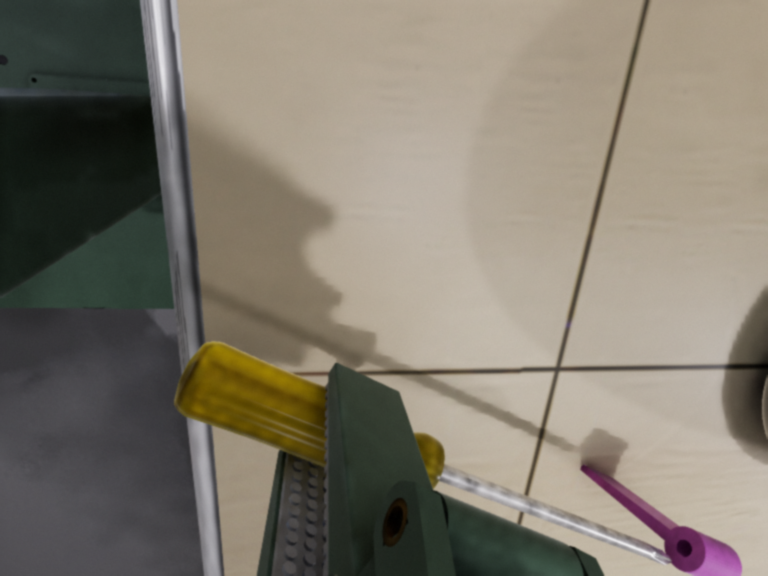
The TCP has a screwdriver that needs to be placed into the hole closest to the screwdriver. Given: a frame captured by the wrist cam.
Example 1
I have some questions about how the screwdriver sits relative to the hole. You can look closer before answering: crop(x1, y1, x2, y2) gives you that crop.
crop(630, 476, 730, 576)
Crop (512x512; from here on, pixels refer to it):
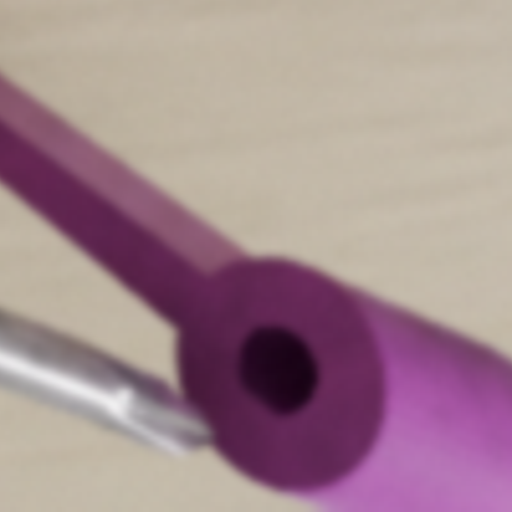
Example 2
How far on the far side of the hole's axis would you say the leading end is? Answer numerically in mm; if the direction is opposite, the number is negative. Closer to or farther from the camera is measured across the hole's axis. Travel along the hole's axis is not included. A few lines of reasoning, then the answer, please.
Leading end at (206, 434), hole at (276, 370)
Gap along the axis ≈ 0.6 mm
Pushed straight in, it lands at (211, 436)
Its miss has a component of 53.8 px farther from the camera
Scale that way ≈ 13.01 px/mm
Offset = 53.8 / 13.01 = 4.1 mm
=> 4.1
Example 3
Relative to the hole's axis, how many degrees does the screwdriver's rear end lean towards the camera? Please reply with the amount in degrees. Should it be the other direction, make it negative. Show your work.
If it were straight, the screwdriver would be seen about 34° from end-on
It's seen about 33° from end-on
Its rear end leans 34 - 33 = 1° closer to the camera, so its leading end points farther from the camera
=> 1
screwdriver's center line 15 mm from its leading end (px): (85, 387)
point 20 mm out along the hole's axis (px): (114, 302)
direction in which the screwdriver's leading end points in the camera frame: [0.84, 0.44, 0.32]
